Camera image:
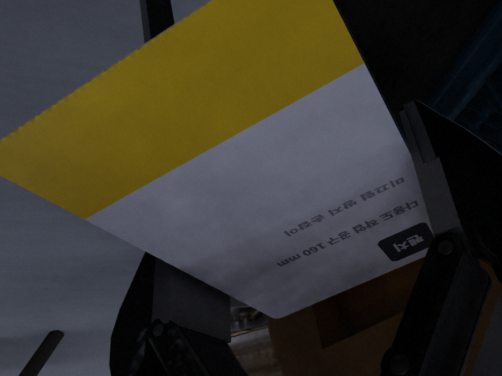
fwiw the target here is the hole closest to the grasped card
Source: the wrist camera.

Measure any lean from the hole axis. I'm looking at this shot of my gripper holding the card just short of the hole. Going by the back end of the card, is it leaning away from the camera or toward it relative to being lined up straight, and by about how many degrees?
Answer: Toward the camera, 2°

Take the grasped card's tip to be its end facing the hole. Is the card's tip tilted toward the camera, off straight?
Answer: No.

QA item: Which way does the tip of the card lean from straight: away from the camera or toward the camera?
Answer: The tip leans 2° away from the camera.

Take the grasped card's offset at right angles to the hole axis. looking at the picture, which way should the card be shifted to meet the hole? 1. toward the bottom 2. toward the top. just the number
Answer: 1

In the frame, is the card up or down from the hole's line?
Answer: It's up from the line in the frame.

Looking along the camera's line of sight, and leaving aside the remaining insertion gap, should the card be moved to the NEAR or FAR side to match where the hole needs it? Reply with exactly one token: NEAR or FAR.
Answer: NEAR

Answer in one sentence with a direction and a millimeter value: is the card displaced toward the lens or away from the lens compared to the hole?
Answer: It is displaced 4 mm away from the lens.

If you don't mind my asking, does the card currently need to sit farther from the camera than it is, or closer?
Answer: closer

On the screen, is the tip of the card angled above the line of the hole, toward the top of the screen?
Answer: No

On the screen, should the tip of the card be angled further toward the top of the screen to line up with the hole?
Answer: Yes
